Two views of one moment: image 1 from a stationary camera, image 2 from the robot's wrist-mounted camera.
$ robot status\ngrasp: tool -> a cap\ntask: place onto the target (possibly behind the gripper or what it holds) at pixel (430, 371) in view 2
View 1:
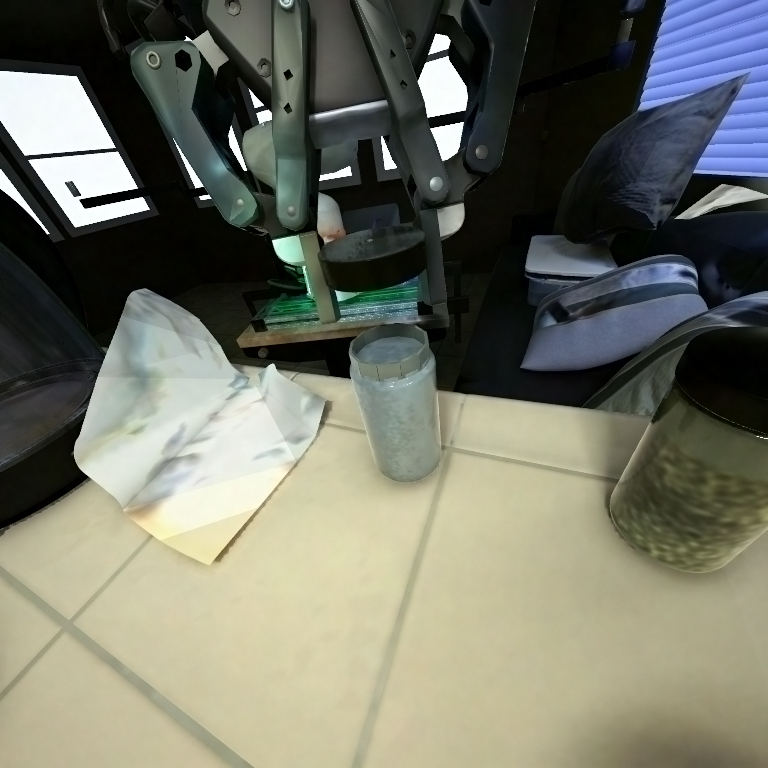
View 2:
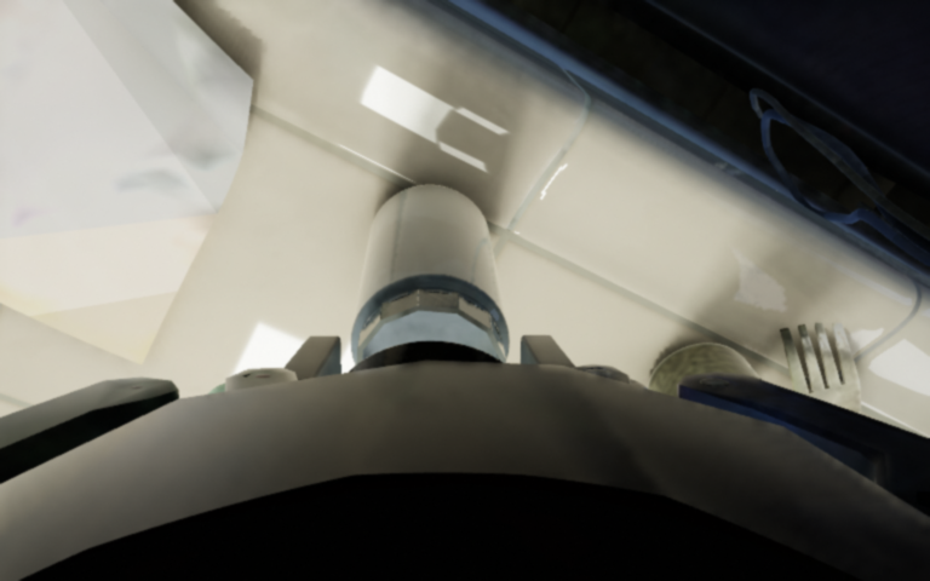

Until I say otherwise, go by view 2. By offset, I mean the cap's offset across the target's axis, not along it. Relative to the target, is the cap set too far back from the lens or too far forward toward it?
Too far forward toward the lens, 7.1 mm.

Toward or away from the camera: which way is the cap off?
Toward the camera
